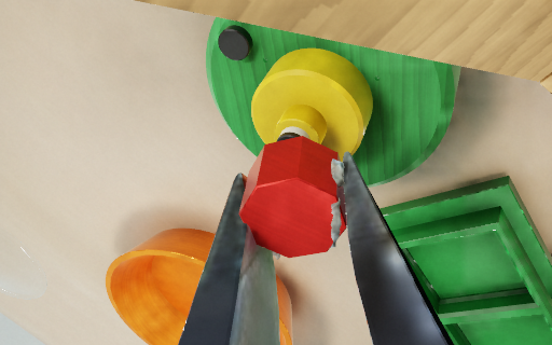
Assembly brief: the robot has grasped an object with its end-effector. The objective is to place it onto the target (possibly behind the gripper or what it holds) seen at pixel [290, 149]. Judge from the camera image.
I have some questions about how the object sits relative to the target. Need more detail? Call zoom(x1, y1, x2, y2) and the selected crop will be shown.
zoom(210, 60, 400, 250)
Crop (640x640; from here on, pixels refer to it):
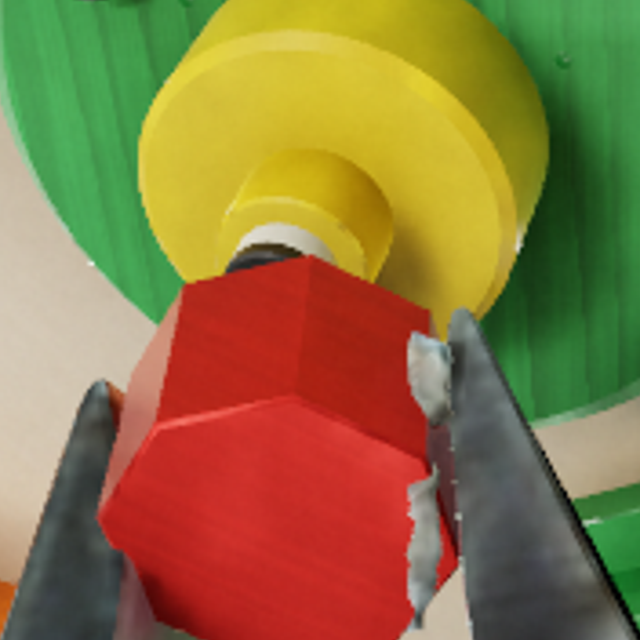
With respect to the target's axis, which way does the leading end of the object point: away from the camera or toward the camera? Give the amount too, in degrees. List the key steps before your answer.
Leading end at (297, 388)
10 mm back along its center line: (285, 490)
If it were straight, that would be at (247, 491)
The difference has a component of 14.9 px toward the camera
At about 11.23 px/mm, that's 14.9 / 11.23 = 1.3 mm
Its back end leans asin(1.3 / 10) = 7° that way, so its leading end points away from the camera
Final answer: Away, 7 deg
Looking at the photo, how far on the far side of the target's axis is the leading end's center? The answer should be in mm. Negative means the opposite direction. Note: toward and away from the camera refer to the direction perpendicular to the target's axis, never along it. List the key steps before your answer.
Leading end at (297, 388), target at (271, 300)
Gap along the axis ≈ 12.1 mm
Pushed straight on, it lands at (350, 280)
Its miss has a component of 53.6 px toward the camera
Scale that way ≈ 10.76 px/mm
Offset = 53.6 / 10.76 = 5.0 mm
Final answer: -5.0
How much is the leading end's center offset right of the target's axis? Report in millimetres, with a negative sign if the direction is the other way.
4.3
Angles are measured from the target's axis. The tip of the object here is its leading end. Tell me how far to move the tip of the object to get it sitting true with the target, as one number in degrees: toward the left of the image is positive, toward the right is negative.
-11°
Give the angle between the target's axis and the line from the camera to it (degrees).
42 deg
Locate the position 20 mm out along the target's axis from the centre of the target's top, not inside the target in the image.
(173, 485)
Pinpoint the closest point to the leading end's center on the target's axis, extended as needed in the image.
(214, 407)
